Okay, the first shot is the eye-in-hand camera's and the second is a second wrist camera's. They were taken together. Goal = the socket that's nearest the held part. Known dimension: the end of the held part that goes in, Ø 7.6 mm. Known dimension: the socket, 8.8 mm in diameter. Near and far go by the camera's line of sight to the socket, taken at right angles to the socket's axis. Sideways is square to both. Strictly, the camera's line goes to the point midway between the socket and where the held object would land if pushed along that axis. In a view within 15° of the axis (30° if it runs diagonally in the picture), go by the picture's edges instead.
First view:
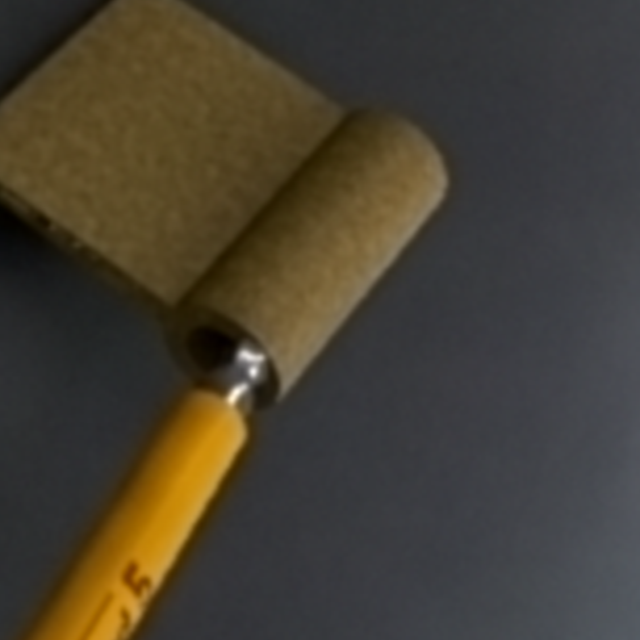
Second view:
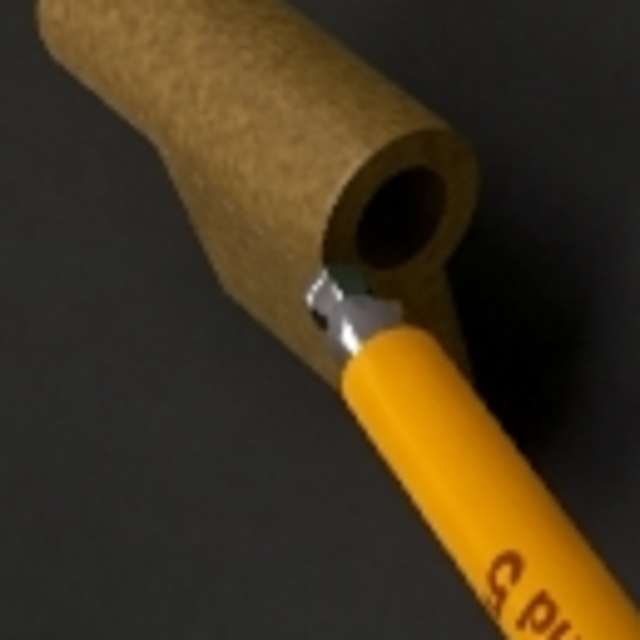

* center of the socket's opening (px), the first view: (220,358)
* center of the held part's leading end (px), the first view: (250,353)
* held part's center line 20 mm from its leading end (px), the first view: (176,475)
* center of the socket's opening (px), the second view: (401,218)
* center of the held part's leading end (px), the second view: (328,283)
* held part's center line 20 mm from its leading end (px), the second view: (443,442)
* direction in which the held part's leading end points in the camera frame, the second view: [-0.42, -0.61, 0.67]
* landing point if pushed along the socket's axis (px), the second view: (304,263)
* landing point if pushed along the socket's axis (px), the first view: (265,335)

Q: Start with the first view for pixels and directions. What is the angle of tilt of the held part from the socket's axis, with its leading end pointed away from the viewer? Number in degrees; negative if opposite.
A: +13

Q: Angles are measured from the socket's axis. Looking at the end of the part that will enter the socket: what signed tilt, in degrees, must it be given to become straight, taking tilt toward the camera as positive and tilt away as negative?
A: 13°

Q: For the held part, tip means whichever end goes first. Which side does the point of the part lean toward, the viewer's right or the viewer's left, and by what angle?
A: The viewer's left, 6°

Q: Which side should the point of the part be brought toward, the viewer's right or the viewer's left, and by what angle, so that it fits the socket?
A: The viewer's right, 6°

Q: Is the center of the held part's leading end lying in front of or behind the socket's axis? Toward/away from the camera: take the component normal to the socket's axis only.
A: in front

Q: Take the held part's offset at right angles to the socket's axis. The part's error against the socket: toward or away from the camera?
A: Toward
